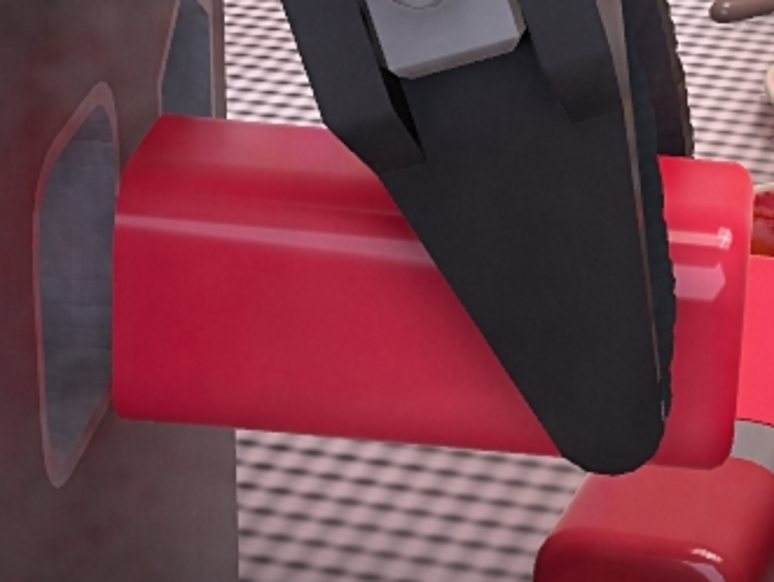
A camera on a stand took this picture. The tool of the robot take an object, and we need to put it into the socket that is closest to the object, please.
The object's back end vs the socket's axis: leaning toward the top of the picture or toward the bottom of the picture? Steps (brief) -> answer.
Leading end at [144, 263]
30 mm back along its center line: [534, 297]
If it were straight, that would be at [535, 281]
The difference has a component of 15.9 px toward the bottom of the picture
At about 13.16 px/mm, that's 15.9 / 13.16 = 1.2 mm
Its back end leans asin(1.2 / 30) = 2° that way, so its leading end points toward the top of the picture
So: Down

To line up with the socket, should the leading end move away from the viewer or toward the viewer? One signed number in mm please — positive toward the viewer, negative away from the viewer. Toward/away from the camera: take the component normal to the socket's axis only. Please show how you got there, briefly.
Leading end at [144, 263], socket at [81, 280]
Gap along the axis ≈ 2.7 mm
Pushed straight in, it lands at [109, 262]
Its miss has a component of 26.5 px away from the viewer
Scale that way ≈ 3.09 px/mm
Offset = 26.5 / 3.09 = 8.6 mm
So: 8.6

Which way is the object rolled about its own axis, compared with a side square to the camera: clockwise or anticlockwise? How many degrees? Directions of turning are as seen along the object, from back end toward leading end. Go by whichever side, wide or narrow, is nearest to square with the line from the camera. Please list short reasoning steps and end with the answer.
Across its leading end, its midline runs from [142, 387] to [145, 135]
Square to the camera, that would run from [131, 398] to [156, 129]
So it's rolled about 21° anticlockwise
So: Anticlockwise, 21°

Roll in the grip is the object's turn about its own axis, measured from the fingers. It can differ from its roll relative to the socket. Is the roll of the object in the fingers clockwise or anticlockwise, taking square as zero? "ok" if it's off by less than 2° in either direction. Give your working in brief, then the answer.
Across its leading end, its midline runs from [142, 387] to [145, 135]
Square in the fingers, that would run from [142, 387] to [145, 136]
So it's rolled about 1° clockwise
So: ok

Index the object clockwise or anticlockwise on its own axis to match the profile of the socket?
Anticlockwise

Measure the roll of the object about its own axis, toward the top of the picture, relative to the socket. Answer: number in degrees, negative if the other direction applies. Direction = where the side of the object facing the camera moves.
2

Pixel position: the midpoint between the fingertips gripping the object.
[638, 417]

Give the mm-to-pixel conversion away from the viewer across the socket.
3.2

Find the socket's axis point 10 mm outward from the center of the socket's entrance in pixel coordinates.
[216, 286]

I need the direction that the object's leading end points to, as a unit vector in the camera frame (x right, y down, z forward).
[-1.00, -0.09, 0.04]

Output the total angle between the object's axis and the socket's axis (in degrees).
2°
